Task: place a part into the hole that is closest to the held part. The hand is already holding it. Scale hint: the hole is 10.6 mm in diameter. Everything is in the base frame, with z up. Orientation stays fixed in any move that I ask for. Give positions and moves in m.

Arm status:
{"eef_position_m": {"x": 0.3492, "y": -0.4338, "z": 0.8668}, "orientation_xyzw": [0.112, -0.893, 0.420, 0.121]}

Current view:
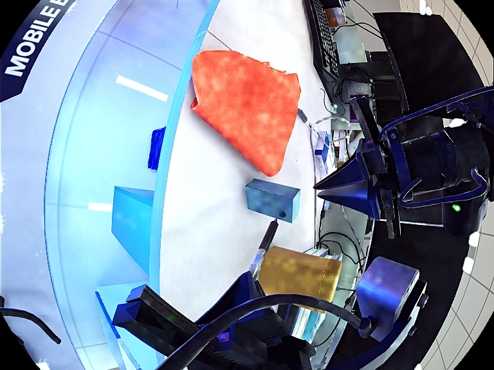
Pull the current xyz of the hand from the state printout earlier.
{"x": 0.3492, "y": -0.4338, "z": 0.8668}
